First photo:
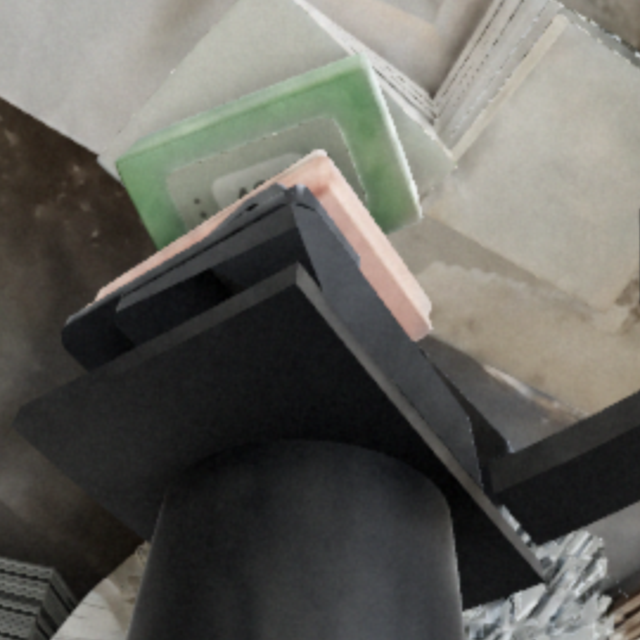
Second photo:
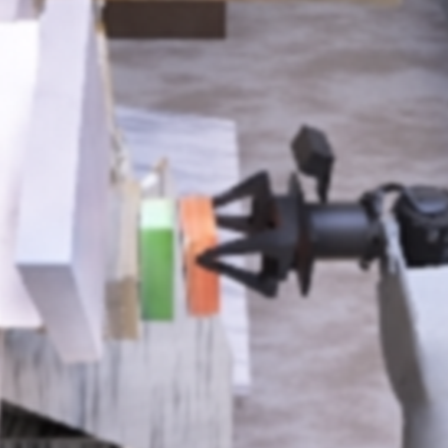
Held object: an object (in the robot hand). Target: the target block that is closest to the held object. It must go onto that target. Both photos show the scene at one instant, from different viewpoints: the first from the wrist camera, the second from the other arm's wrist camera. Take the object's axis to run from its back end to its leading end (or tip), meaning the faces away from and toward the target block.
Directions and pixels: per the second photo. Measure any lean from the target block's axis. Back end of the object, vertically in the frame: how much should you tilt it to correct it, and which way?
6°, down
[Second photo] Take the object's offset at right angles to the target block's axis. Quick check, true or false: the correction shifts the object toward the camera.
True
